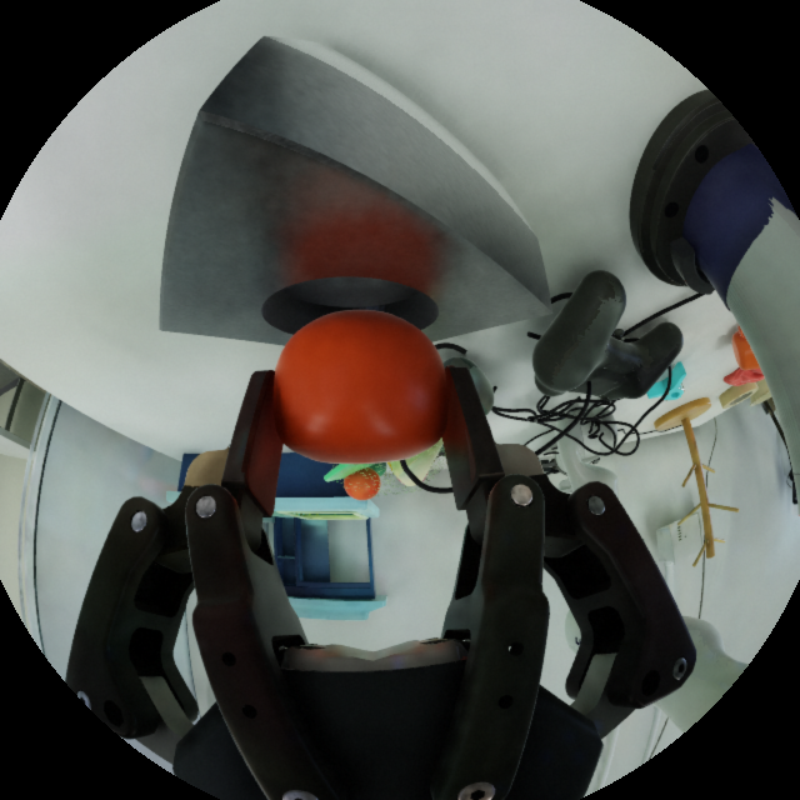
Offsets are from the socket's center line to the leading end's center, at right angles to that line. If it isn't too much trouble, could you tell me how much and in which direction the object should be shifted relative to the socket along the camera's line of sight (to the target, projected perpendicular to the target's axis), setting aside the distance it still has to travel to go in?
5.7 mm toward the camera
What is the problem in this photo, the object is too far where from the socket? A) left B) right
B
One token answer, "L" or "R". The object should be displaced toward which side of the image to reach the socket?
L
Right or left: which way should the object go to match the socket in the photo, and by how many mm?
Left, 2.9 mm
